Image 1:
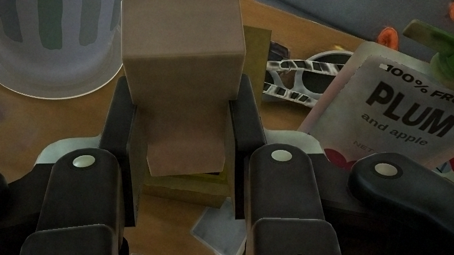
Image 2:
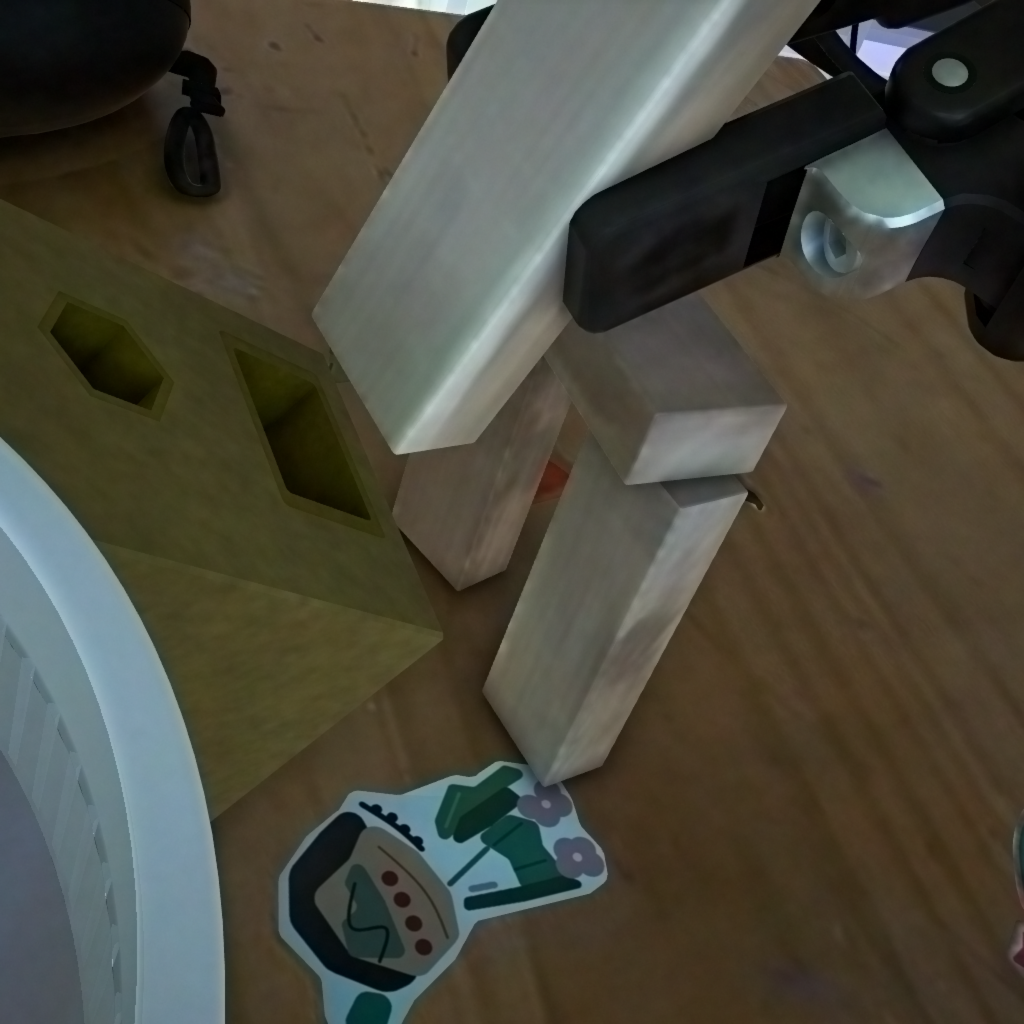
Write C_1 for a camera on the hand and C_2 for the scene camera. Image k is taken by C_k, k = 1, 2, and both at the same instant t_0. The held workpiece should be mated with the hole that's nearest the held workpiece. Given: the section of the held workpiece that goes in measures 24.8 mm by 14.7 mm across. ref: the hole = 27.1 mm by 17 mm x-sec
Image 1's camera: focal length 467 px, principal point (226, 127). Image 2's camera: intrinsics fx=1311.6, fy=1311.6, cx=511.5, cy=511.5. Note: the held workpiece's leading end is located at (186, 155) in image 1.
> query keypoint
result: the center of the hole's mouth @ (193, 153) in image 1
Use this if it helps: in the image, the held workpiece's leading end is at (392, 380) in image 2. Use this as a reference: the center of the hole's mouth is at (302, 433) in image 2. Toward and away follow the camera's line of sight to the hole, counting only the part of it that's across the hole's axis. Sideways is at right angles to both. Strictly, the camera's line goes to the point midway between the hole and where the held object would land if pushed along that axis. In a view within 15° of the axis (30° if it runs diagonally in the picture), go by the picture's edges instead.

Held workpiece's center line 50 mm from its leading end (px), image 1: (183, 85)
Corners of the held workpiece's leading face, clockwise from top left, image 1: (149, 137), (219, 133), (223, 172), (151, 177)
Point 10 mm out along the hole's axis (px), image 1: (194, 153)
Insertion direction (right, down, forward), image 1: [-0.09, 0.05, 0.99]
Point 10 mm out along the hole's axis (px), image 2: (350, 390)
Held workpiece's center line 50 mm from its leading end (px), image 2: (588, 92)
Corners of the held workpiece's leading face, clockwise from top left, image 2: (308, 314), (390, 309), (475, 444), (393, 457)
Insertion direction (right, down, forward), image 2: [-0.73, 0.59, 0.35]
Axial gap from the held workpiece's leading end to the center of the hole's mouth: 16 mm
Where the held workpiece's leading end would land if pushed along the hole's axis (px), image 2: (312, 451)
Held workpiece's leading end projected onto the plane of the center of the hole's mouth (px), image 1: (186, 154)

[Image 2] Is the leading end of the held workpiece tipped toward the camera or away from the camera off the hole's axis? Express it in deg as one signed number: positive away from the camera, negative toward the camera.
18

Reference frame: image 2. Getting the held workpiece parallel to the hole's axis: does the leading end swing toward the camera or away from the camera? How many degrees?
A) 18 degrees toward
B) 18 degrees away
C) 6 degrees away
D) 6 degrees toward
A

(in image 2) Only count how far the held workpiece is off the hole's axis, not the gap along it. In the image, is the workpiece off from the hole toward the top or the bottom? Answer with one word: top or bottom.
bottom

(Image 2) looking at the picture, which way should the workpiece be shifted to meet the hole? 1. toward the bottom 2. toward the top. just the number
2

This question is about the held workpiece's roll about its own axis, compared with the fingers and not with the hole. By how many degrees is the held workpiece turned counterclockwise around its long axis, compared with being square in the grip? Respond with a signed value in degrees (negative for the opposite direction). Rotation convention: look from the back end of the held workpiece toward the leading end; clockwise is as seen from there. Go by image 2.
2

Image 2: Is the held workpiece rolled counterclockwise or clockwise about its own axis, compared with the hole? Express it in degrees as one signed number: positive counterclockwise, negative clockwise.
12

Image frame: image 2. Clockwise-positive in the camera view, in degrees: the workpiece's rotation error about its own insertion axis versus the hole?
-12°

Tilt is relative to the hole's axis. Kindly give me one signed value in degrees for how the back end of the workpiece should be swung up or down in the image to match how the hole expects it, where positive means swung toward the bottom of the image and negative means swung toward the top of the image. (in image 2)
+11°

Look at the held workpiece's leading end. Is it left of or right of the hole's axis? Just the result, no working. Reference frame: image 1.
Left

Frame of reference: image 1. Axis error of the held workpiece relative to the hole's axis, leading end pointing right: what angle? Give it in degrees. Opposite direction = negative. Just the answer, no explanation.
1
